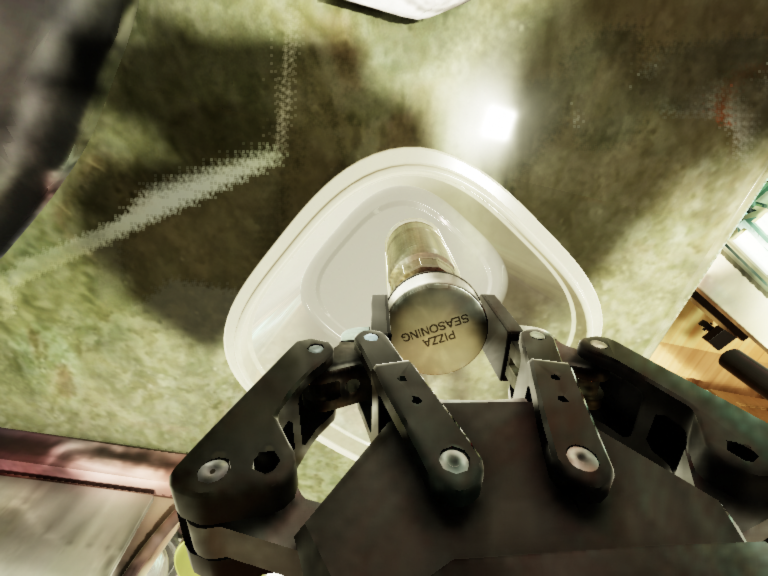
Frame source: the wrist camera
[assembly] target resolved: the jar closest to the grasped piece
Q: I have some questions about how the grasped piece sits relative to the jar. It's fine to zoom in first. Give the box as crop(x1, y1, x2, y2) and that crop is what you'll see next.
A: crop(340, 200, 500, 360)
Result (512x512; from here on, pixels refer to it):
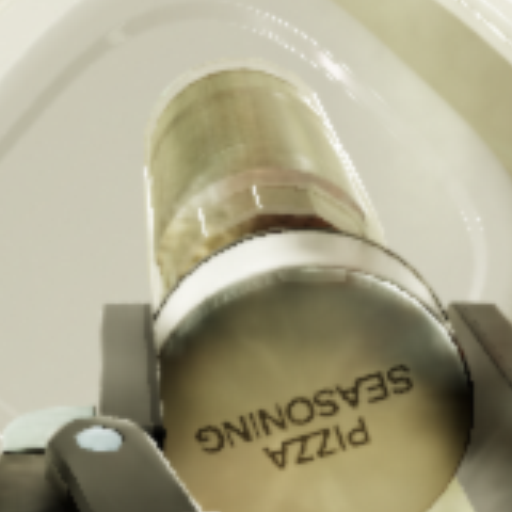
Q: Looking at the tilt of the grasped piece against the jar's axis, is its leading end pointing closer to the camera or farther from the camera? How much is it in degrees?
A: 6° farther
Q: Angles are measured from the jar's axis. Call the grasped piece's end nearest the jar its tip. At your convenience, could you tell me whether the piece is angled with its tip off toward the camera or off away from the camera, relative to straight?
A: Away
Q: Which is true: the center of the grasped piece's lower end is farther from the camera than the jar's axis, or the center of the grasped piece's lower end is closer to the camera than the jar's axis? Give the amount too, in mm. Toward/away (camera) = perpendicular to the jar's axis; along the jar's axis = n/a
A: 2.5 mm closer
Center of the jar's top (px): x=277, y=311
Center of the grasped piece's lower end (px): x=296, y=374
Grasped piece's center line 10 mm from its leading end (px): x=304, y=405
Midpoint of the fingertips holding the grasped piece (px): x=286, y=360
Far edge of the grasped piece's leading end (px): x=331, y=507
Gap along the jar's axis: 24.5 mm
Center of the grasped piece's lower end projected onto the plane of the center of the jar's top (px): x=276, y=298
